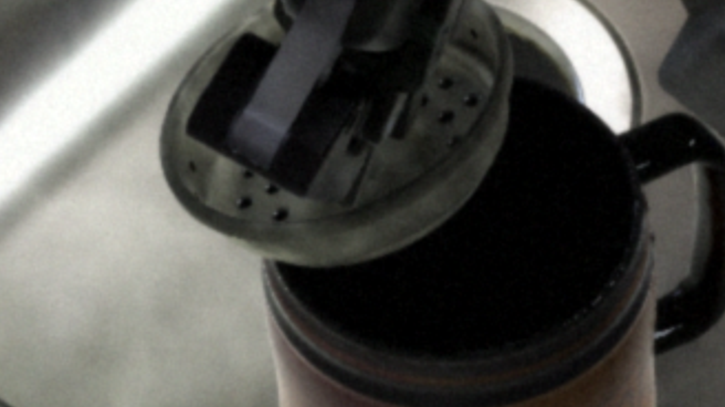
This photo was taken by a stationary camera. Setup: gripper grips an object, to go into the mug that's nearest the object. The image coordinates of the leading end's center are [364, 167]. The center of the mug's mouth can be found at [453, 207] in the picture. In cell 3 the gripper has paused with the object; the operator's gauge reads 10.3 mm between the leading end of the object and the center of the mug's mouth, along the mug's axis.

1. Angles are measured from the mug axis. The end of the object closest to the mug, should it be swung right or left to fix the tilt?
It should be swung left.
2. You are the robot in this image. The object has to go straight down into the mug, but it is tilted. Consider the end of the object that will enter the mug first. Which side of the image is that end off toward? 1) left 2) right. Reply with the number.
2
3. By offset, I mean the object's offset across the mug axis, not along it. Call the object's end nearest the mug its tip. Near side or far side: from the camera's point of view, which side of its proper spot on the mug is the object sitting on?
Far side
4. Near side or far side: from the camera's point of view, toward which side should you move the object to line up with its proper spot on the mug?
Near side
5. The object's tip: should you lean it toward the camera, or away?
away
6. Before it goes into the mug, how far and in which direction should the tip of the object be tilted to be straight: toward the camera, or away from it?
9° away from the camera
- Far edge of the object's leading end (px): [362, 76]
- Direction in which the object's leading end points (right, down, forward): [0.35, 0.67, 0.65]
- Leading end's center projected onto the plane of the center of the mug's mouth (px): [367, 195]
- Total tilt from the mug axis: 17°
